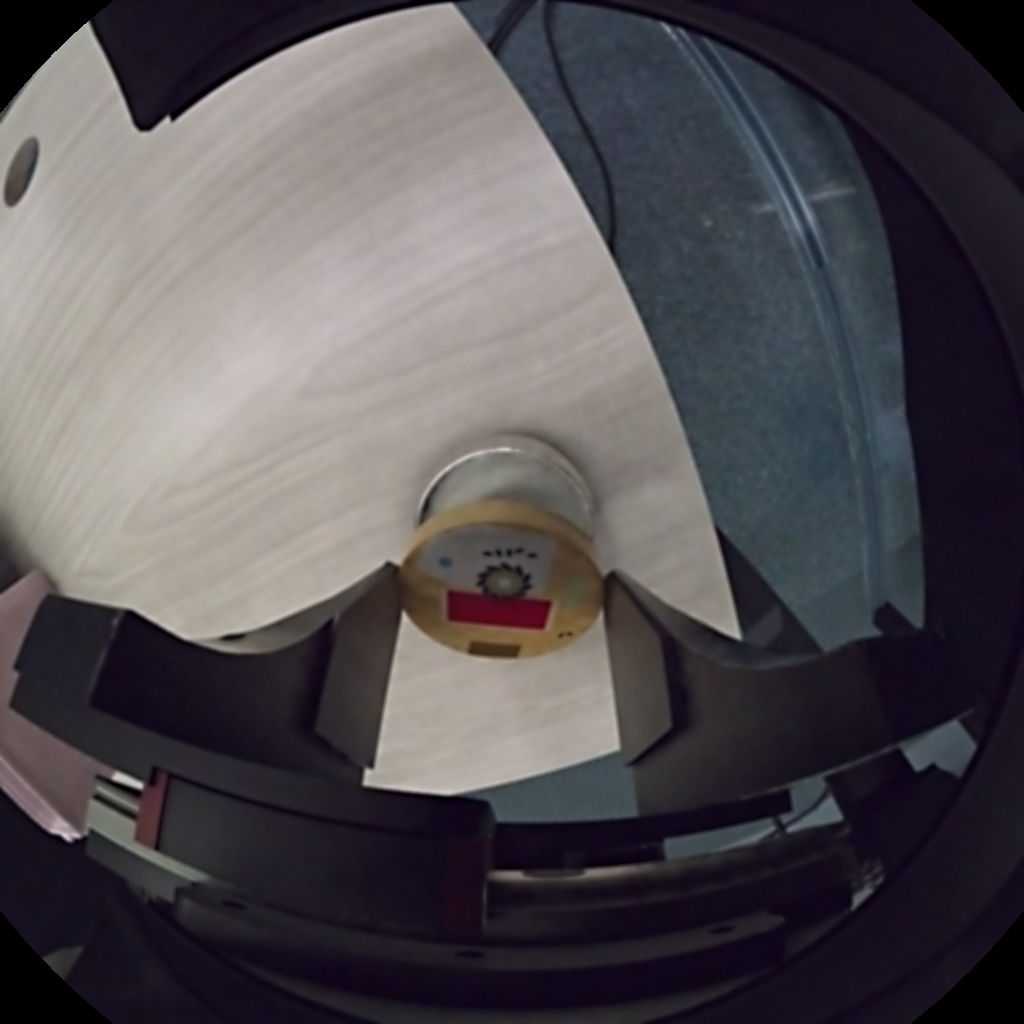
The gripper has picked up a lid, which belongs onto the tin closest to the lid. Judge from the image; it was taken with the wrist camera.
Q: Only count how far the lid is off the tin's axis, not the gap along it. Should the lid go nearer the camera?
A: Yes

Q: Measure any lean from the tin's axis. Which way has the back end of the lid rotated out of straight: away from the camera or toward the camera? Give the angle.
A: Away from the camera, 14°

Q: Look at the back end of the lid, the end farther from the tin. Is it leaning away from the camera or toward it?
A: Away
